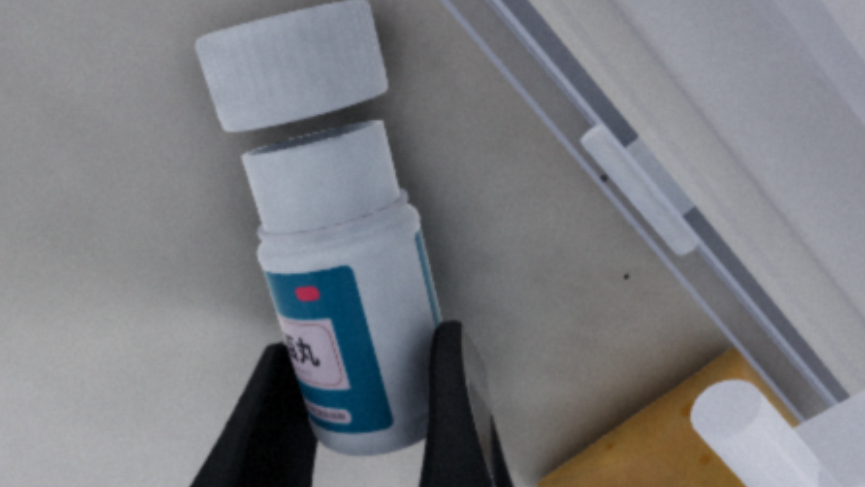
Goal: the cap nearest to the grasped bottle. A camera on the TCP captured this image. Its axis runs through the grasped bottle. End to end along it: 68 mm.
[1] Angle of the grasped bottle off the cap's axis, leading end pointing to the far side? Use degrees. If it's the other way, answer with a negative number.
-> 4.2

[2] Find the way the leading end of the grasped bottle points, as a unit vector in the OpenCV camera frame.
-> [-0.22, -0.93, -0.29]

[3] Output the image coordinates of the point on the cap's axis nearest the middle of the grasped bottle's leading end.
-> (314, 136)

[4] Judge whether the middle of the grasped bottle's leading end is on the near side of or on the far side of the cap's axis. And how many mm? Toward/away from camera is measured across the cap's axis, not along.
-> Unclear from this view: probably between 5.0 mm to the near side and 13.0 mm to the far side. I'd look again from closer, or from another side.

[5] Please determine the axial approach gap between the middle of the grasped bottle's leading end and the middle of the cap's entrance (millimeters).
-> 6.0

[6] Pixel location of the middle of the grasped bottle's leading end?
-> (312, 137)

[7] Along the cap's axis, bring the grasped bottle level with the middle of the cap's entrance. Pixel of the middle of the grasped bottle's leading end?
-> (304, 109)

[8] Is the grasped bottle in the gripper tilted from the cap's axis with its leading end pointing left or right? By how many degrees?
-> 0.7 degrees right

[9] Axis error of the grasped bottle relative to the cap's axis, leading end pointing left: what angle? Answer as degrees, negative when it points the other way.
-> -0.7

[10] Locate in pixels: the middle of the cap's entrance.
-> (306, 108)
